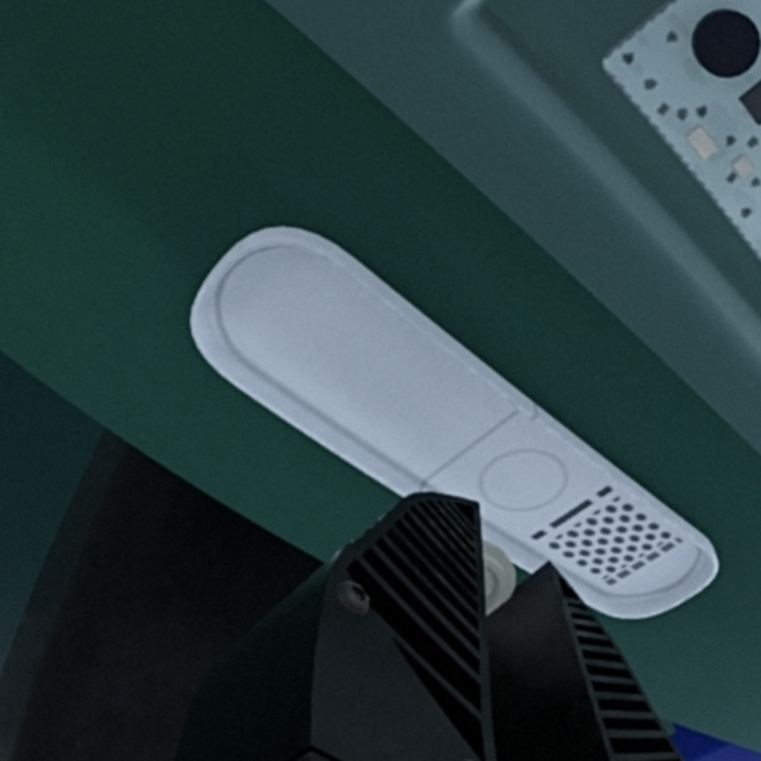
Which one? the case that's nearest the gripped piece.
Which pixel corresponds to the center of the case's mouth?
x=501, y=482
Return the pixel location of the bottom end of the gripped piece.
x=461, y=578
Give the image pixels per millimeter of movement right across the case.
4.5
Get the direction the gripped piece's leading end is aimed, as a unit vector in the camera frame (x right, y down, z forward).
[-0.12, -0.33, 0.94]
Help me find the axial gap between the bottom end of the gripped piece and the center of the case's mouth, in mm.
36
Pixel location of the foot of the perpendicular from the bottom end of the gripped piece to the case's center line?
x=516, y=617
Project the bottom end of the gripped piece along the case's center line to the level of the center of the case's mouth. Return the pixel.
x=455, y=439
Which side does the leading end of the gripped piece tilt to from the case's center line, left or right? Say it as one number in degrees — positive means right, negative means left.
-2
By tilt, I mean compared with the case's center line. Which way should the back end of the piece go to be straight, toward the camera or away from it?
Away from the camera, by 14°.
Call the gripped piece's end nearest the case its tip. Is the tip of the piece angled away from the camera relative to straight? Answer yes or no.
yes
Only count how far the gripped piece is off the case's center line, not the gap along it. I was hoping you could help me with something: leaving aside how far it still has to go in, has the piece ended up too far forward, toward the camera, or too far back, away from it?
forward
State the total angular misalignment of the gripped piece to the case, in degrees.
14
